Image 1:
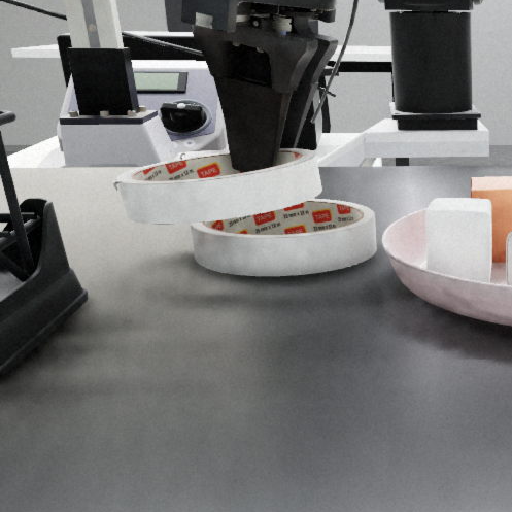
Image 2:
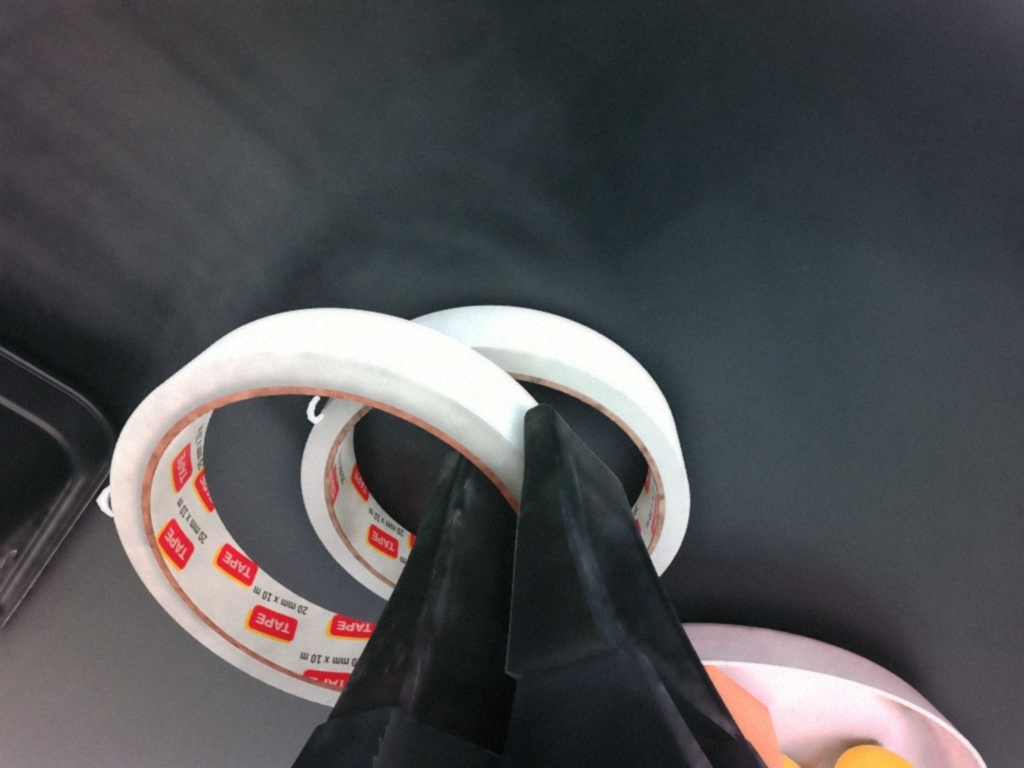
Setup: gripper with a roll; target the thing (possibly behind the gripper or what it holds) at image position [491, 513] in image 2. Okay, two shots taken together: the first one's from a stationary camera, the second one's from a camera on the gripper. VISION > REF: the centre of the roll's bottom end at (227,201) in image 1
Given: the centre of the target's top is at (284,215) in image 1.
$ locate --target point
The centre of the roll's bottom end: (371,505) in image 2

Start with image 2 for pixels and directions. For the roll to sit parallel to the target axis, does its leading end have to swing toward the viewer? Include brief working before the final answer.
If it were straight, the roll would be seen about 47° from end-on
It's seen about 45° from end-on
Its rear end leans 47 - 45 = 2° toward the viewer, so its leading end points away from the viewer
Answer: yes

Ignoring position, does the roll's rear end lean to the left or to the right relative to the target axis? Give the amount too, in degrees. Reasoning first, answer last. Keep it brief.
Leading end at (371,505)
20 mm back along its center line: (335,574)
If it were straight, that would be at (343,580)
The difference has a component of 8.9 px to the left
At about 5.34 px/mm, that's 8.9 / 5.34 = 1.7 mm
Its rear end leans asin(1.7 / 20) = 5° that way, so its leading end points to the right
Answer: left, 5 degrees

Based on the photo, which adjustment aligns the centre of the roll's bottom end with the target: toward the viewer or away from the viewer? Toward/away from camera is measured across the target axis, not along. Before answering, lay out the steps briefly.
Image 2: leading end at (371,505), target at (491,513)
Image 1: leading end at (227,201), target at (284,215)
Let g be the gap along the axis, d the offset away from image 2's camera, and s the offset to the right in image 2
s ≈ -26.5 mm
In image 2 it looks 1.9 mm out along the axis: 0.71 g + 0.69 d + 0.09 s = 1.9
In image 1 it looks 7.9 mm out along the axis: 0.98 g - 0.2 d + 0.07 s = 7.9
Solving: g = 9.3 mm, d = -3.3 mm
Answer: away
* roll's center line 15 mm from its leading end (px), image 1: (220,170)
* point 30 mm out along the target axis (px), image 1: (278,155)
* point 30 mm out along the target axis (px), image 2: (475,625)
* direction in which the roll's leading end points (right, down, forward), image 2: [0.15, -0.48, 0.86]
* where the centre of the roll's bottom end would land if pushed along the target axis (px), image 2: (382,476)
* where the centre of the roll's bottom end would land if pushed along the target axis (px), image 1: (230,220)
